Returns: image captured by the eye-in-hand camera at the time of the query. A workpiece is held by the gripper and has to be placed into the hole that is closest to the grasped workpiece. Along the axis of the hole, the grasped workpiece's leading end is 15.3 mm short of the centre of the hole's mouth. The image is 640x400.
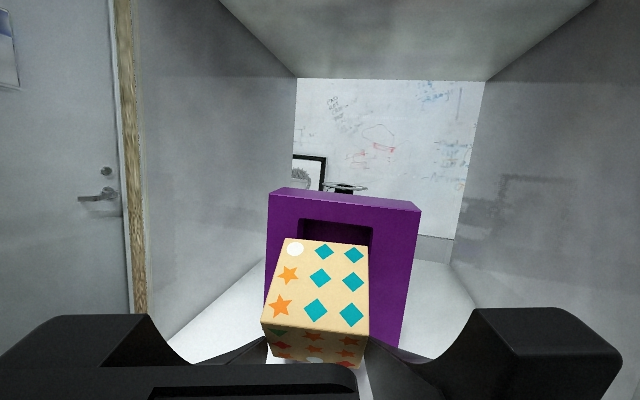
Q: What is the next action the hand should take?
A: Swing the workpiece's back end 8° to the left and 29° toward the viewer, pivoting on its leading end. Move the workpiece 3.2 mm to the right. Then guide it straight in.
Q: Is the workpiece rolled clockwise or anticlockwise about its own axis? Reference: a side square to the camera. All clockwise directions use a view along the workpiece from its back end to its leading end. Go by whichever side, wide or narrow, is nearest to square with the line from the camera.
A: anticlockwise
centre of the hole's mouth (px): (331, 257)
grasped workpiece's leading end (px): (325, 264)
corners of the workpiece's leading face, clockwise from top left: (285, 236), (368, 244), (359, 288), (291, 280)
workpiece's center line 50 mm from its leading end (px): (316, 334)
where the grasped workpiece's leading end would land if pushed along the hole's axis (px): (327, 256)
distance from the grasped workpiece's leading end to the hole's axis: 3.2 mm
